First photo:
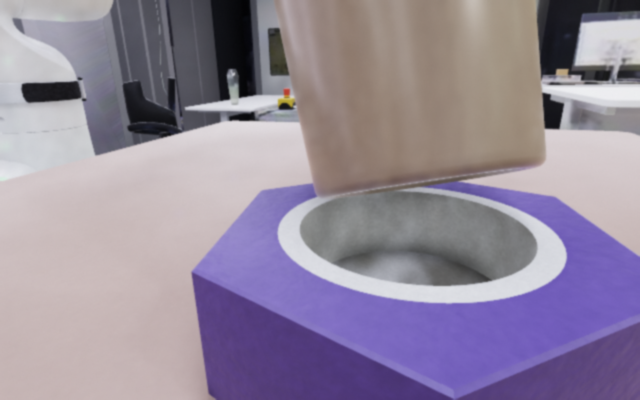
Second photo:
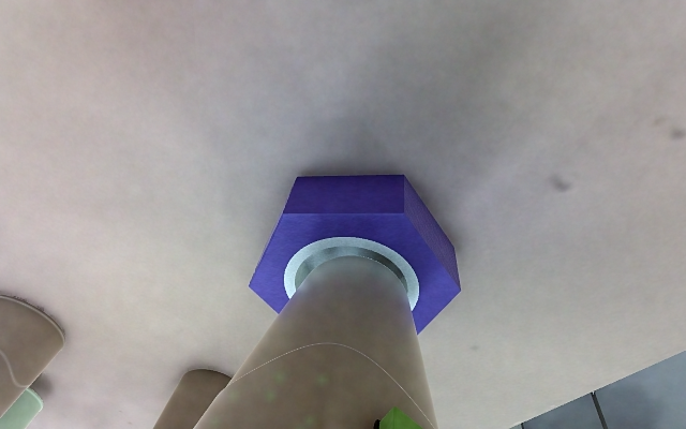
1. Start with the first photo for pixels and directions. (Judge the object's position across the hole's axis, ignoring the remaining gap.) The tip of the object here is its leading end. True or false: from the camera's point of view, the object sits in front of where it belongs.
False
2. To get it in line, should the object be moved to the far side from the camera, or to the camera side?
To the camera side, 1 mm.
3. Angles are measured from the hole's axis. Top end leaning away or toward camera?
away
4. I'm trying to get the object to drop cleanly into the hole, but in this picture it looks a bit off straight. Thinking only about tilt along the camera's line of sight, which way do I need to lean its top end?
Toward the camera
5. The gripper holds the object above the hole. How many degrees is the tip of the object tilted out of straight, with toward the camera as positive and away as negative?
+18°
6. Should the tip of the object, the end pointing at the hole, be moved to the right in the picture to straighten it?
No
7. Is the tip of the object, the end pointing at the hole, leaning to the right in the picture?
Yes
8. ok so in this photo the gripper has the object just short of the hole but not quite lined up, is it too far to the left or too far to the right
too far to the right
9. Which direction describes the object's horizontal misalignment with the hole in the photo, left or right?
Right
